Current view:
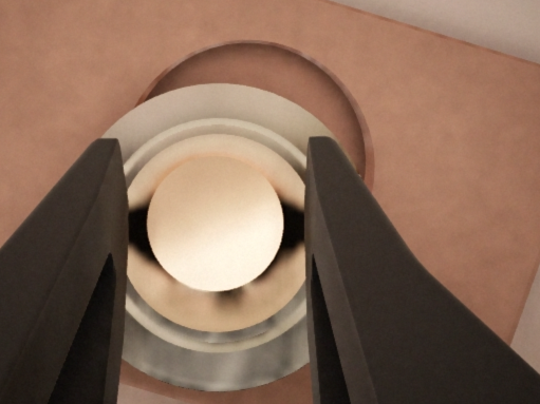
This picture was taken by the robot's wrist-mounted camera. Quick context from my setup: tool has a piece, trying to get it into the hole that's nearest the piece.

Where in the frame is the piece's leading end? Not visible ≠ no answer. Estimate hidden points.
(218,236)

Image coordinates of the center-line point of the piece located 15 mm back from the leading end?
(215,226)

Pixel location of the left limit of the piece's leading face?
(65,235)

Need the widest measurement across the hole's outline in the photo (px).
256

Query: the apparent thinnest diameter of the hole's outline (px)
253

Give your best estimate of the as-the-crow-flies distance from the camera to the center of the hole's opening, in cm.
16.7 cm

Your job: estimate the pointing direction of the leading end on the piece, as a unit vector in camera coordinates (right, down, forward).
[0.02, 0.10, 0.99]

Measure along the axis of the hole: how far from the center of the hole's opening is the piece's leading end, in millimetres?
Unclear from nearly end-on: roughly 22 to 39 mm. A side view would help.

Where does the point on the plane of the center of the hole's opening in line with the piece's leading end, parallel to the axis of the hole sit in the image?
(222,206)

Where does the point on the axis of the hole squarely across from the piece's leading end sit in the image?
(247,190)

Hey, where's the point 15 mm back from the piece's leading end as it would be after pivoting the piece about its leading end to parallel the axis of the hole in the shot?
(215,254)

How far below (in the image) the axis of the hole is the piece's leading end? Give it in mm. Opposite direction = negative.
+7

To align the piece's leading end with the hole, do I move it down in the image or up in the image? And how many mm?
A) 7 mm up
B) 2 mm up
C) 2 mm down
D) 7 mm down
A

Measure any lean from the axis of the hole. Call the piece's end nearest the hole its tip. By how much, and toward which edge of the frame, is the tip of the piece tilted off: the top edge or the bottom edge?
14° toward the bottom edge
